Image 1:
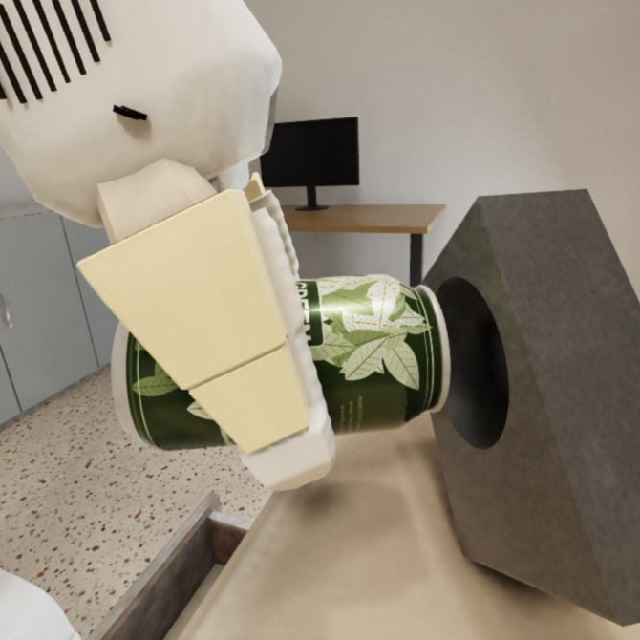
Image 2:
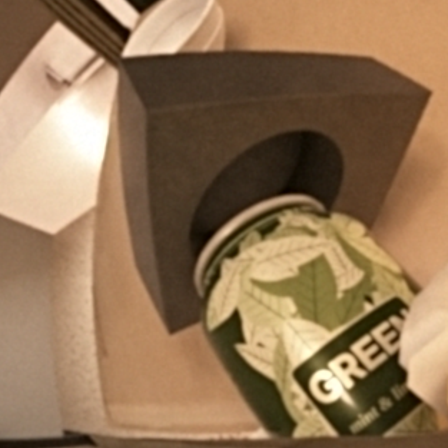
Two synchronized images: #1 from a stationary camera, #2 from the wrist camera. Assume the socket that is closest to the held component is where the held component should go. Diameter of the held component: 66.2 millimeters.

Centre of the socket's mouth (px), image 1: (461, 360)
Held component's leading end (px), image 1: (427, 347)
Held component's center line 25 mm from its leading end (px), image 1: (371, 351)
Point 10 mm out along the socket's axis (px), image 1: (438, 363)
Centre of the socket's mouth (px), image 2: (273, 212)
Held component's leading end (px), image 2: (263, 253)
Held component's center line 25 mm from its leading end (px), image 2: (302, 306)
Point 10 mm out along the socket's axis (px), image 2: (289, 229)
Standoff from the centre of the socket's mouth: 9 mm
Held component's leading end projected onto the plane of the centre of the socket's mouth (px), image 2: (249, 236)
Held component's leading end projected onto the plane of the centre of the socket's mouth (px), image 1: (448, 344)
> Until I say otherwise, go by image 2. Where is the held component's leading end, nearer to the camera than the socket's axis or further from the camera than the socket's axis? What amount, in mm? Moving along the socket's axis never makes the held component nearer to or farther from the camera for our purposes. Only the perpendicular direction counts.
2 mm further
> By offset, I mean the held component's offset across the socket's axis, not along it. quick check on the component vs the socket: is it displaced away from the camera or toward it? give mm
away from the camera, 2 mm
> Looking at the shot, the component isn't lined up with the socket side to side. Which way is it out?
Left
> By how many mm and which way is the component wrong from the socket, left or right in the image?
13 mm left
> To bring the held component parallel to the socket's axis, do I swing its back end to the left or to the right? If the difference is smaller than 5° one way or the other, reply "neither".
neither
